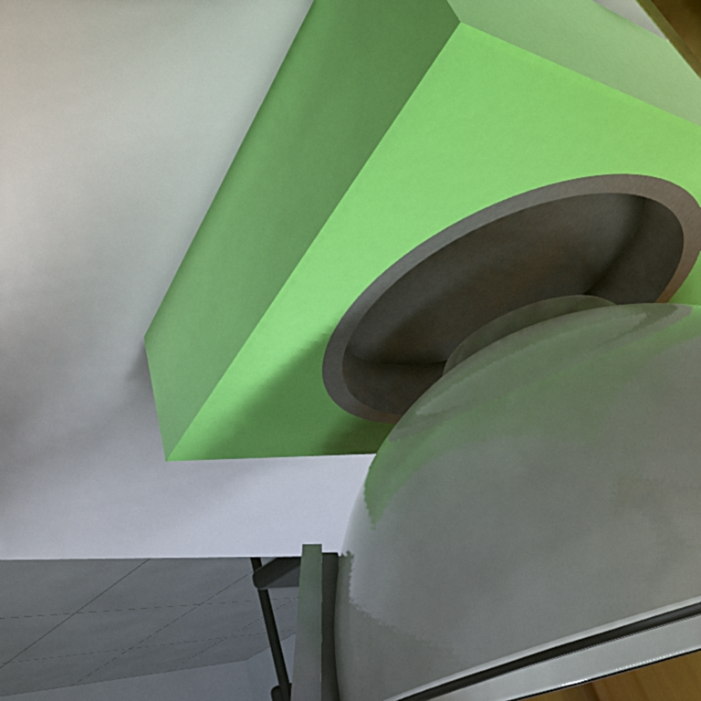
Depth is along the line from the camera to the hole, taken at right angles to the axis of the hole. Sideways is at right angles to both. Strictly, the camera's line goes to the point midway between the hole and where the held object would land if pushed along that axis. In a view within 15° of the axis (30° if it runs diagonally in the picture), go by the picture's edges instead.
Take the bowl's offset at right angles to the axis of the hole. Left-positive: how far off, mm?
-1.1 mm
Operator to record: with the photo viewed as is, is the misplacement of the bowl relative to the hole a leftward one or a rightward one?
Rightward
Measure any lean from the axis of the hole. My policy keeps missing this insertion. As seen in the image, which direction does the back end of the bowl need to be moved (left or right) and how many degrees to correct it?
Right, 3 degrees
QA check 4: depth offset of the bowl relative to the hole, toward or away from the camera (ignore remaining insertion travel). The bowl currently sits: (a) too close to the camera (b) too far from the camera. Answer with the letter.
b
